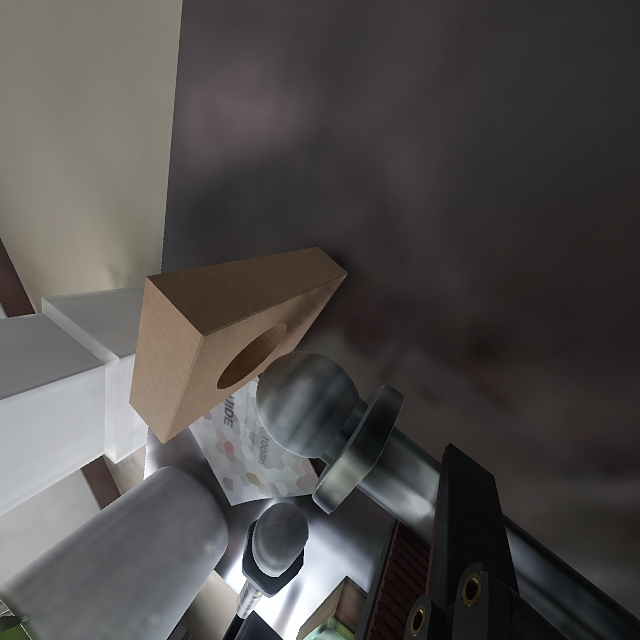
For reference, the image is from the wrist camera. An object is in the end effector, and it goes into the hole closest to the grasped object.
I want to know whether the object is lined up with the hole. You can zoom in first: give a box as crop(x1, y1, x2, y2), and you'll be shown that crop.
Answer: crop(130, 250, 420, 540)
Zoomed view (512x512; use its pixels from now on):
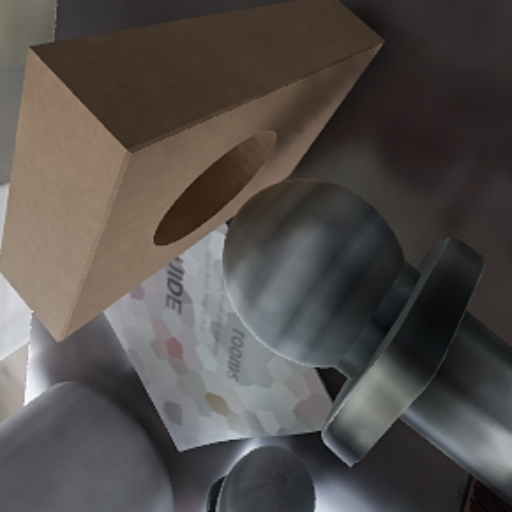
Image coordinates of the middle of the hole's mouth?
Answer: x=220, y=187
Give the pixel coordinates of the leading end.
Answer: x=243, y=210
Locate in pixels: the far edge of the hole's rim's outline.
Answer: x=231, y=199
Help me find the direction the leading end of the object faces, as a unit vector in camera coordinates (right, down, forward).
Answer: [-0.80, -0.55, 0.25]
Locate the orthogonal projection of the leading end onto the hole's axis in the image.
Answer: x=239, y=207
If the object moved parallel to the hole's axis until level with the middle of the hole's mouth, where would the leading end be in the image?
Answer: x=225, y=191
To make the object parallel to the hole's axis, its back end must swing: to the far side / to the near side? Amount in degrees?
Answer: 7° to the far side
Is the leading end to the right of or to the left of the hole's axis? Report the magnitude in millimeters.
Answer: 0 mm
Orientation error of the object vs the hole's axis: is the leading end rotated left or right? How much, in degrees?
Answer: 6° left
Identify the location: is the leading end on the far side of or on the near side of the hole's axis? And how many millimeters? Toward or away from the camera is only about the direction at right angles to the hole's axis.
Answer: Unclear from this view: probably between 1 mm to the far side and 11 mm to the far side. I'd look again from closer, or from another side.
